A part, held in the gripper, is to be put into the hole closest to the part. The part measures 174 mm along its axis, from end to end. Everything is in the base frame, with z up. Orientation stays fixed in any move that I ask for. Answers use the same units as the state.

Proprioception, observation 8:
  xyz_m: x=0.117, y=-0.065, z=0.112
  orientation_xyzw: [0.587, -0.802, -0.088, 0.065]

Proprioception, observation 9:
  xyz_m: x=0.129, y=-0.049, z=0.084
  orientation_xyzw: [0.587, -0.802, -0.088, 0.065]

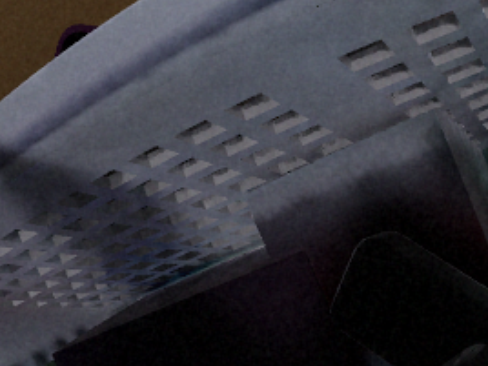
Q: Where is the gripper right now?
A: x=0.129, y=-0.049, z=0.084

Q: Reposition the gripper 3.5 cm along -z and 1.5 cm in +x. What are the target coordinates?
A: x=0.144, y=-0.049, z=0.049

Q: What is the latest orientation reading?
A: [0.587, -0.802, -0.088, 0.065]
